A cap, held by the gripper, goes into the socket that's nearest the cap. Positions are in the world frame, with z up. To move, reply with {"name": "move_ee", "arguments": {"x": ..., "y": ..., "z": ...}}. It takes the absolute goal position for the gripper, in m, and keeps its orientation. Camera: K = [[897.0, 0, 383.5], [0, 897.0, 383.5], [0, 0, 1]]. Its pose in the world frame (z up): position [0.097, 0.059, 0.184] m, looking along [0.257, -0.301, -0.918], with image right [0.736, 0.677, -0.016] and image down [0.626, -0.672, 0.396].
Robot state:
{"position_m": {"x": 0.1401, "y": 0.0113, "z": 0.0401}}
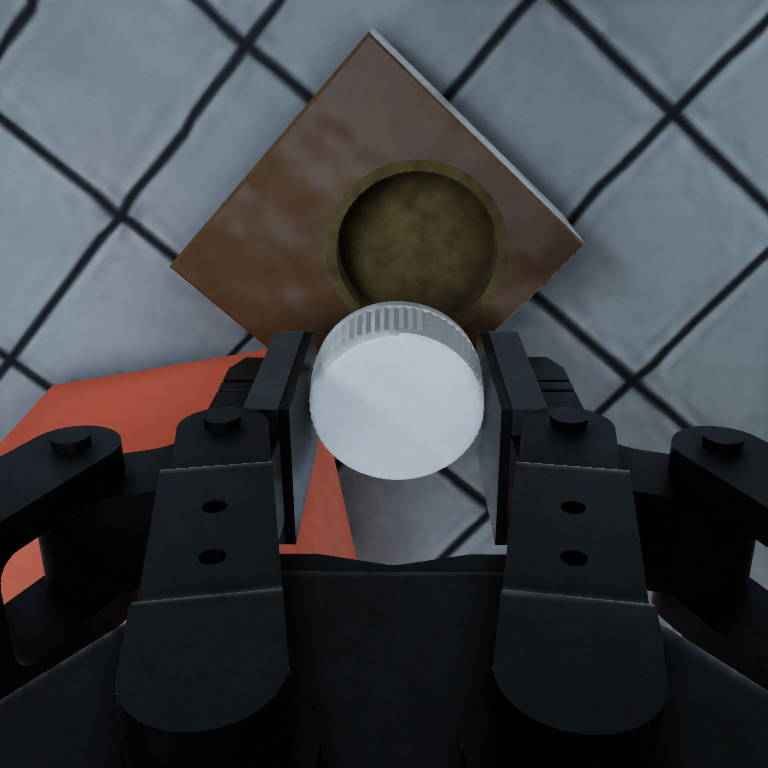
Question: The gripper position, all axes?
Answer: {"x": 0.1401, "y": 0.0113, "z": 0.0401}
